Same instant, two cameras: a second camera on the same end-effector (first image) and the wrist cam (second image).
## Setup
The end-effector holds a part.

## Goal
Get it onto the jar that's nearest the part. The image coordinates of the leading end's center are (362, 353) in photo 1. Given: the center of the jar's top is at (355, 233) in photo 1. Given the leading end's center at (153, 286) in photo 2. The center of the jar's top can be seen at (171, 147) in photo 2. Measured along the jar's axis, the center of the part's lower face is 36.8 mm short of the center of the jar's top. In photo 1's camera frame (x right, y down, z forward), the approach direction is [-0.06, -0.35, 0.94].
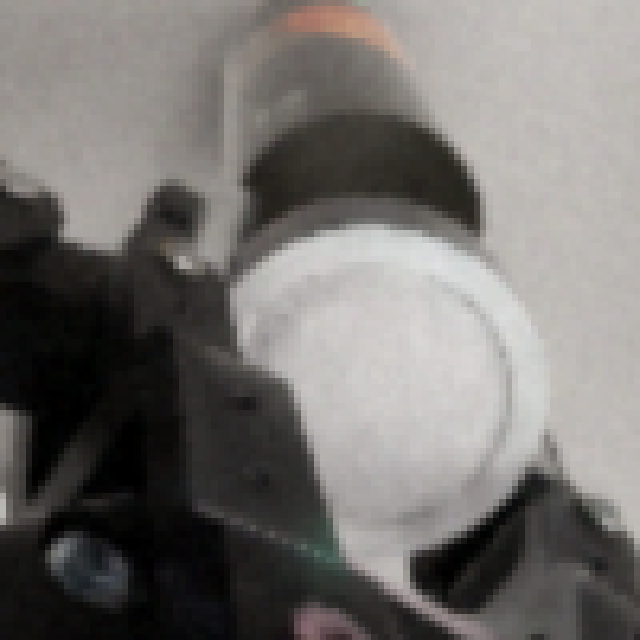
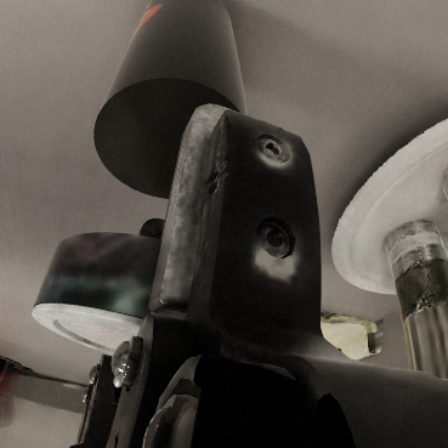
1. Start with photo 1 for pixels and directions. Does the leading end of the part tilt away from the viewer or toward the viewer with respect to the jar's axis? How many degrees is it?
Away, 8°

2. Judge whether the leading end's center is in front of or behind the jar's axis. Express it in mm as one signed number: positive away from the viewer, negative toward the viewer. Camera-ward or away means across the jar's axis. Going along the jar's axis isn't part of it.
-2

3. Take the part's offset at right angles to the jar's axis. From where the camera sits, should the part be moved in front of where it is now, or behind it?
behind
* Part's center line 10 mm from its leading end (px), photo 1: (367, 389)
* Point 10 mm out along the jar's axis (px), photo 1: (363, 262)
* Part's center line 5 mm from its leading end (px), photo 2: (147, 310)
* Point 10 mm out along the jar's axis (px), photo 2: (167, 175)
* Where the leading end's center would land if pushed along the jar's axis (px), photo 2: (170, 157)
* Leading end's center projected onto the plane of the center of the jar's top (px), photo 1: (334, 227)
